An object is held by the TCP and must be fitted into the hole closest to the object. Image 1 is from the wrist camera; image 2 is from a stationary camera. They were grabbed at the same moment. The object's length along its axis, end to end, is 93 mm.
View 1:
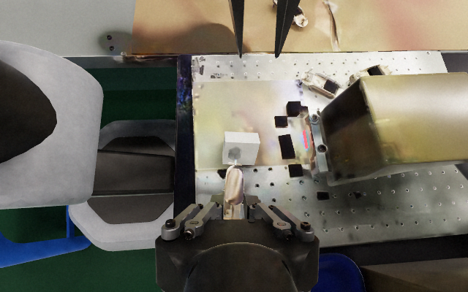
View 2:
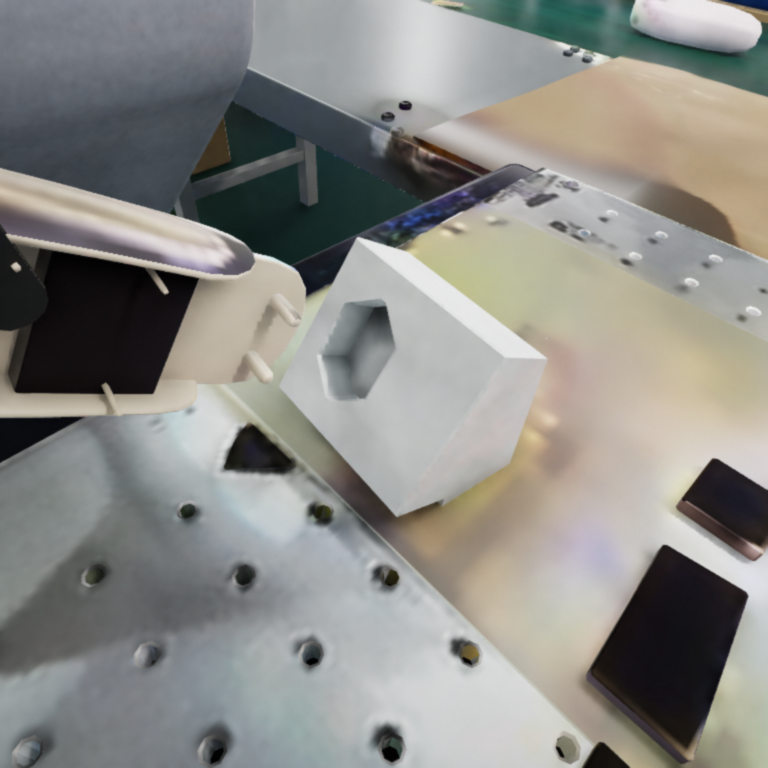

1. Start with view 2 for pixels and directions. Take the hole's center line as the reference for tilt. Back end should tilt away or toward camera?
toward

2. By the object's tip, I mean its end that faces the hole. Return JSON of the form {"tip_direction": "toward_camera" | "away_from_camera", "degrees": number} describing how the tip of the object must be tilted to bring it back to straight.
{"tip_direction": "away_from_camera", "degrees": 5}

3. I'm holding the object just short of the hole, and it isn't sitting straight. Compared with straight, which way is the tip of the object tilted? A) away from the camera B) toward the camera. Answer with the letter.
B

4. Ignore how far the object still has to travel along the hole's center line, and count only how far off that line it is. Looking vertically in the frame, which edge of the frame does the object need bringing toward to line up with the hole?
The bottom edge

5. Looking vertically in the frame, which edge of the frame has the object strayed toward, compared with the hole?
The top edge

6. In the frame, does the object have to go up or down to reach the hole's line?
It has to go down in the frame.

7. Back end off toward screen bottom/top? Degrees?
Toward screen top, 2°

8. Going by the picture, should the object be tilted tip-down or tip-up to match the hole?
tip-up

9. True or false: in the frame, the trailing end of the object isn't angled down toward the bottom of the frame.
True
